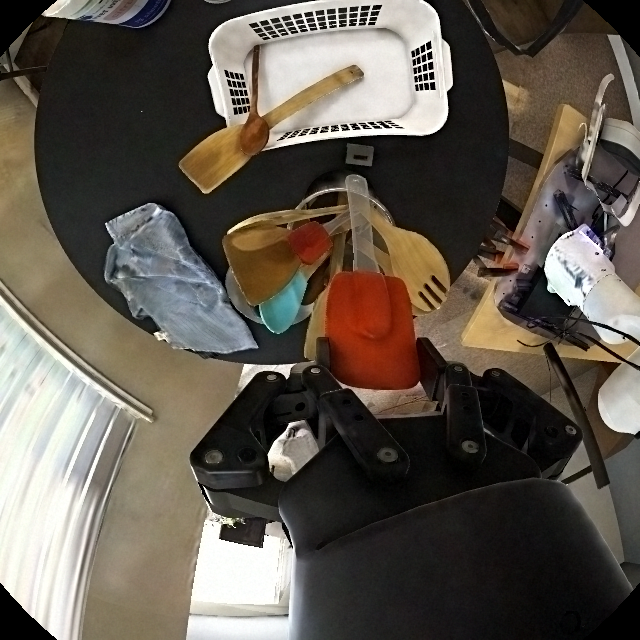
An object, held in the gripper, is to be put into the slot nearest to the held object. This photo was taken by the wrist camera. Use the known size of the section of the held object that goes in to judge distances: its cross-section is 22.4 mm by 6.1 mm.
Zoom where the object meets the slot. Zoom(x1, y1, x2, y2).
zoom(310, 130, 410, 230)
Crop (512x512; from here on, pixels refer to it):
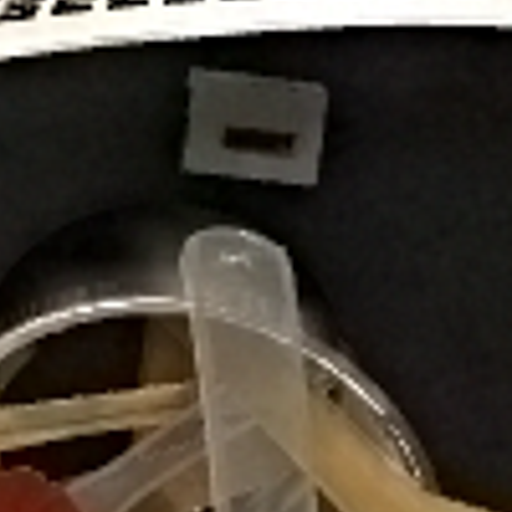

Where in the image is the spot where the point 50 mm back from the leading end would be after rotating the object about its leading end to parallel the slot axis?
(245, 291)

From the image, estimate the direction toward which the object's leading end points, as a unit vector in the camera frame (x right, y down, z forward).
[0.04, -0.80, 0.59]

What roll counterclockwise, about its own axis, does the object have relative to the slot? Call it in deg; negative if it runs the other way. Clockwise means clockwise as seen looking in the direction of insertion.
-0.2

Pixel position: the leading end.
(230, 235)

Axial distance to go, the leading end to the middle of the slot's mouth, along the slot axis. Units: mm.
Hard to tell when looking along the axis: about 125 to 173 mm. A side view would help.

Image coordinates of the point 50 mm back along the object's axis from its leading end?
(246, 338)

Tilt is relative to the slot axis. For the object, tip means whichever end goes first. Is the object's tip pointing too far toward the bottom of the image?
No

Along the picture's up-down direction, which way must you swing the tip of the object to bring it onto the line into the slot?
Downward

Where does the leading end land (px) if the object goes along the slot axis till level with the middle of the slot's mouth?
(207, 144)

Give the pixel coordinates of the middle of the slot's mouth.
(260, 142)
